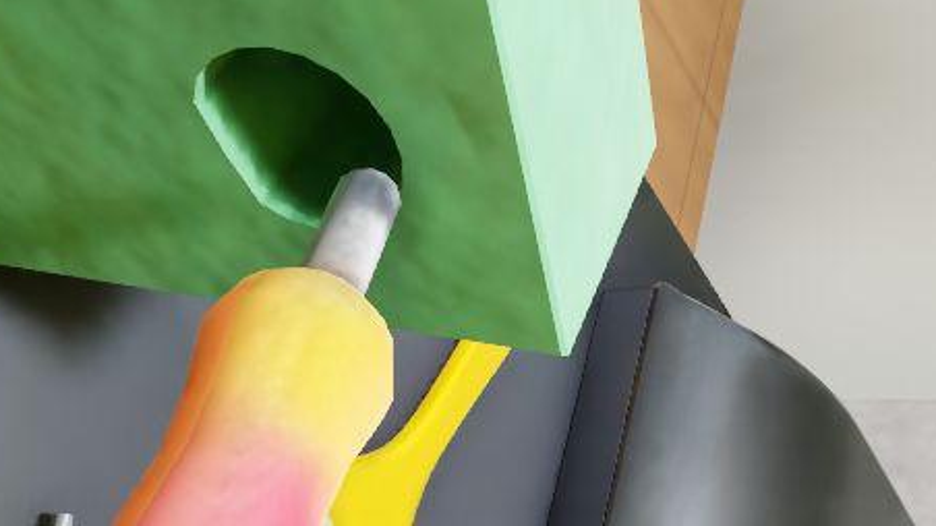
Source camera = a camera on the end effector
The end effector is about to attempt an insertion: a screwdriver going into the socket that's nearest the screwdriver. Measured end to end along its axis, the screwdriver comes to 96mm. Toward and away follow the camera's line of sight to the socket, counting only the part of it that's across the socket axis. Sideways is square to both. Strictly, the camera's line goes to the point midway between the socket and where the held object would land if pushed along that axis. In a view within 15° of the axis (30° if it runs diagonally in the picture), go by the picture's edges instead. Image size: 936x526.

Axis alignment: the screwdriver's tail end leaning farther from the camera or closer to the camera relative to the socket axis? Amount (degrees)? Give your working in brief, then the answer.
Leading end at (371, 190)
30 mm back along its center line: (261, 439)
If it were straight, that would be at (209, 441)
The difference has a component of 25.0 px closer to the camera
At about 6.4 px/mm, that's 25.0 / 6.4 = 3.9 mm
Its tail end leans asin(3.9 / 30) = 7° that way, so its leading end points farther from the camera
Answer: 7° closer
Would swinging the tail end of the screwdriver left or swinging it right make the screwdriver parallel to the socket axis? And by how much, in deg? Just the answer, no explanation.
6° left
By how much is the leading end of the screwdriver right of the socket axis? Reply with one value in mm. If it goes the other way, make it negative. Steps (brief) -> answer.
Leading end at (371, 190), socket at (295, 142)
Gap along the axis ≈ 3.1 mm
Pushed straight in, it lands at (384, 169)
Its miss has a component of 88.4 px right
Scale that way ≈ 10.44 px/mm
Offset = 88.4 / 10.44 = 8.5 mm
Answer: 8.5
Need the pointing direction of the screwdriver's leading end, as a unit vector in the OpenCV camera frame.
[0.23, -0.60, 0.76]
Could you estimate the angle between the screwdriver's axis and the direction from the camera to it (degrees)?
43
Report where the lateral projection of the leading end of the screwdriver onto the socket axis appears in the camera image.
(280, 163)
